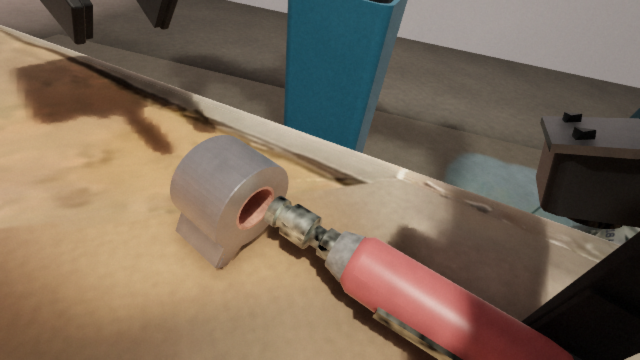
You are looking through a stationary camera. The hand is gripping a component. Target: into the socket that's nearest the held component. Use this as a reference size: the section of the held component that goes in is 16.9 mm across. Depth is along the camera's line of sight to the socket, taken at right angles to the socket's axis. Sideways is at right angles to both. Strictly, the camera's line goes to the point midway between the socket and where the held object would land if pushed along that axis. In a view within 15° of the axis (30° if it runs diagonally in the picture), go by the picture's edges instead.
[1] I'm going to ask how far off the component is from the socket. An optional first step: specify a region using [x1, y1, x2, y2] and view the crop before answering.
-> [220, 120, 390, 290]
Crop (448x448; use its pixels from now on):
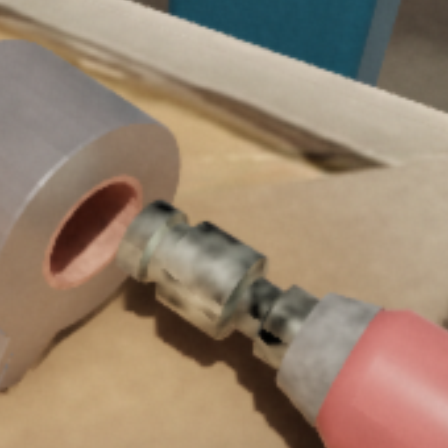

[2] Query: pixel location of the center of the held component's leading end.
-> [139, 231]

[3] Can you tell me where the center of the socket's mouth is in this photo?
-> [96, 232]

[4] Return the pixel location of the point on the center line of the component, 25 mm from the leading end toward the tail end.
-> [247, 301]

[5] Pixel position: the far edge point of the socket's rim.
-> [117, 248]

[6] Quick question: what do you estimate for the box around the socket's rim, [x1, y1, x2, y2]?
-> [49, 182, 137, 282]

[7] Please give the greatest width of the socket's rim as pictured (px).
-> 121

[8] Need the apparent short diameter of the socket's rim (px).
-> 57

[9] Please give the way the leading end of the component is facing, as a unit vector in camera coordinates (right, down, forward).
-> [-0.83, -0.46, 0.32]

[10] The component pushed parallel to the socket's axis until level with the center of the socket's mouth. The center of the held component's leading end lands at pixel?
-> [112, 211]

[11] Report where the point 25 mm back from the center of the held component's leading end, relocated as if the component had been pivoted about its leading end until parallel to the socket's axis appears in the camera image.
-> [242, 307]

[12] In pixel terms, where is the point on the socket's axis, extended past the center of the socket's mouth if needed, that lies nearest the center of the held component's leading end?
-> [123, 253]

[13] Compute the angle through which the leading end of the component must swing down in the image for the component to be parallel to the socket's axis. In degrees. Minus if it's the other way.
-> -3

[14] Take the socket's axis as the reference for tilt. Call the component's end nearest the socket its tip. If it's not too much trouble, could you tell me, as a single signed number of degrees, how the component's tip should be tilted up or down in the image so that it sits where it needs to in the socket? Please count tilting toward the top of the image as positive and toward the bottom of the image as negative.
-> +3°
